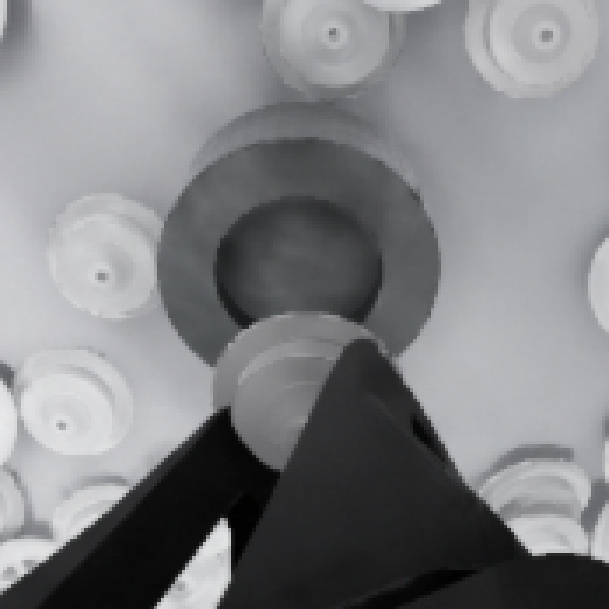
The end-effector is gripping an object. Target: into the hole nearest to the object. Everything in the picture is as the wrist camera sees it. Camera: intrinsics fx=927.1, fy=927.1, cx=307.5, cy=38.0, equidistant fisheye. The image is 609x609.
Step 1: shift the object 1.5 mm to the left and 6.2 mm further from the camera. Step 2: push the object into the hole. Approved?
No. That move goes the wrong way. Swing the object's back end 3° to the right and 2° nearer to the camera, pivoting on its leading end. Move the object 1.5 mm to the left and 6.2 mm nearer to the camera. Then slide it straight in.
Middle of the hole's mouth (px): (298, 275)
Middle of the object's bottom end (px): (307, 391)
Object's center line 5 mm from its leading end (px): (306, 410)
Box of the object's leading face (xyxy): [212, 308, 404, 466]
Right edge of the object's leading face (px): (404, 392)
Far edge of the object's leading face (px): (307, 467)
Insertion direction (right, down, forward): [-0.01, -0.15, 0.99]
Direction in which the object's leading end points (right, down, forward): [0.04, -0.19, 0.98]
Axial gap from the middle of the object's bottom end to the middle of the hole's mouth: 30.1 mm
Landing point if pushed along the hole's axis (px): (306, 307)
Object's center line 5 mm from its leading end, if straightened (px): (308, 409)
